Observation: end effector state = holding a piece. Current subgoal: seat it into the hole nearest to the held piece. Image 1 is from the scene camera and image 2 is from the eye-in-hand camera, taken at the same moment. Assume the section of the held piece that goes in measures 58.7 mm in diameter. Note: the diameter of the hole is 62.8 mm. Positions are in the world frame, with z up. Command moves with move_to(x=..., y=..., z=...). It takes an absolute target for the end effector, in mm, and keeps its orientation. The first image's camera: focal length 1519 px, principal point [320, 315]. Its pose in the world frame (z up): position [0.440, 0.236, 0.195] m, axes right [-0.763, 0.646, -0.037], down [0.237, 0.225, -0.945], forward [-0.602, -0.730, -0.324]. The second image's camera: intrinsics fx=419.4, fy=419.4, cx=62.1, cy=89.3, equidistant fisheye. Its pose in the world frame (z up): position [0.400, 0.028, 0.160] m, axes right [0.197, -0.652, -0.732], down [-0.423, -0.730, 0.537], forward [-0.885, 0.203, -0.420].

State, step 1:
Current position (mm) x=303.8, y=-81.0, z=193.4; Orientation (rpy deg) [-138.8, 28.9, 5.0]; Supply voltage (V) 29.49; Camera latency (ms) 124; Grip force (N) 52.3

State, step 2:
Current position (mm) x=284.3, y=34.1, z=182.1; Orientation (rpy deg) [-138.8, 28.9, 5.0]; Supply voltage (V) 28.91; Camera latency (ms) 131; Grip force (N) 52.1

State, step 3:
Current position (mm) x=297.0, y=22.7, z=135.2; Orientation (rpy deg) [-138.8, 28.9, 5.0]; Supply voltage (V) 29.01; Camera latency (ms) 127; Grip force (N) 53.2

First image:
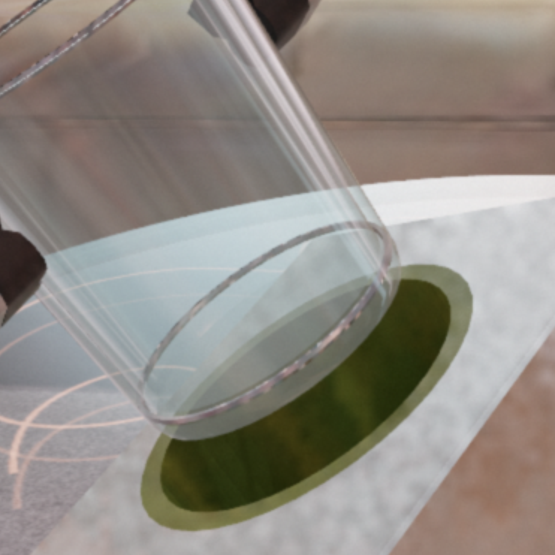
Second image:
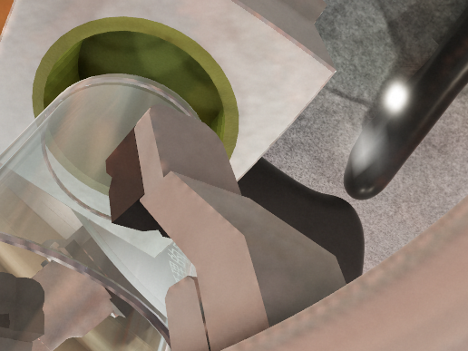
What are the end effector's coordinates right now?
x=297.0, y=22.7, z=135.2

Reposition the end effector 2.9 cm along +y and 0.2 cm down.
move_to(x=297.0, y=51.7, z=133.2)

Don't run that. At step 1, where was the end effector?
x=303.8, y=-81.0, z=193.4
